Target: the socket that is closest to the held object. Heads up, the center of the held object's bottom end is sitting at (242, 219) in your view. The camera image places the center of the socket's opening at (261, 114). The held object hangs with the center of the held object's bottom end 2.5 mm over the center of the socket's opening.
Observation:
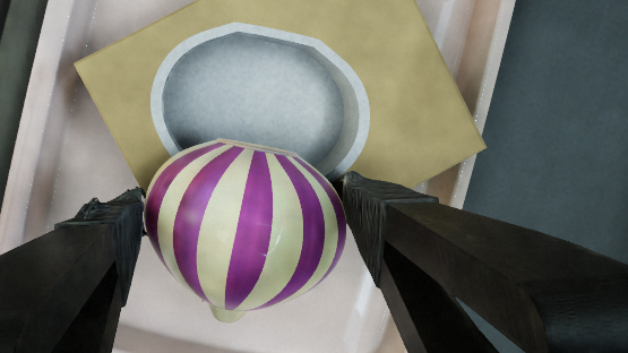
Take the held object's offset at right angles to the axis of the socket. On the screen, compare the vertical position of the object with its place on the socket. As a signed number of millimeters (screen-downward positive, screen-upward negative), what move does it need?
-29.9 mm

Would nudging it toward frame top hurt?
No

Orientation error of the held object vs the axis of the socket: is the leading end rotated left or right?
Right

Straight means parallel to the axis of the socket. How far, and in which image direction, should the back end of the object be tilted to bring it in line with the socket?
2.7° to the right

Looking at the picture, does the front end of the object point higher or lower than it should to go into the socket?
lower
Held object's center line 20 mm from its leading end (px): (248, 235)
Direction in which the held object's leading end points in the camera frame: [-0.02, 0.00, 1.00]
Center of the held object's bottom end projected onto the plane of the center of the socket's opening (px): (241, 217)
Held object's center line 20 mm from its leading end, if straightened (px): (252, 240)
